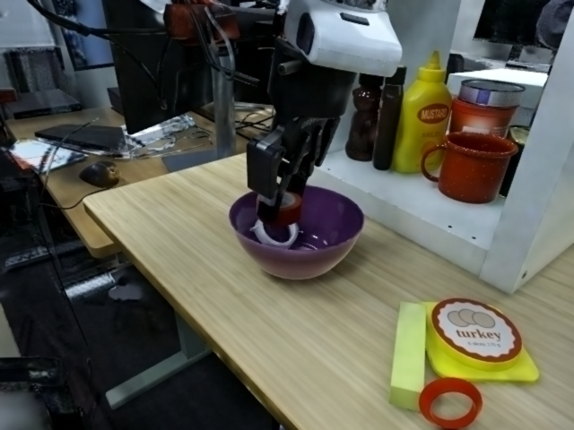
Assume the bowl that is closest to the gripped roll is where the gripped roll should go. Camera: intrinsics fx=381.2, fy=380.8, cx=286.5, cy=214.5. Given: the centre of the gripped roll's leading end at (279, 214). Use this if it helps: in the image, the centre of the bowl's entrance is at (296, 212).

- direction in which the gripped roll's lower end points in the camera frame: [-0.01, 0.87, 0.50]
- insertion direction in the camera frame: [-0.03, 0.87, 0.49]
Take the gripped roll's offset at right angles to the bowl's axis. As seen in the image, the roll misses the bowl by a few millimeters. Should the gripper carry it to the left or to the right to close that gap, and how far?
To the right, 19.4 mm
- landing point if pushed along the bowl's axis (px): (279, 216)
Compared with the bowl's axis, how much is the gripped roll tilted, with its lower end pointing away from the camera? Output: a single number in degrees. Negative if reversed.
1
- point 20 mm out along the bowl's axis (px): (297, 197)
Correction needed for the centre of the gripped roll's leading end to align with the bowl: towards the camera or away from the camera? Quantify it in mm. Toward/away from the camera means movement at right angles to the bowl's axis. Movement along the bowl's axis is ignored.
Hard to tell from this view: probably between 8.0 mm away and 19.0 mm away. A closer look or another angle would help.
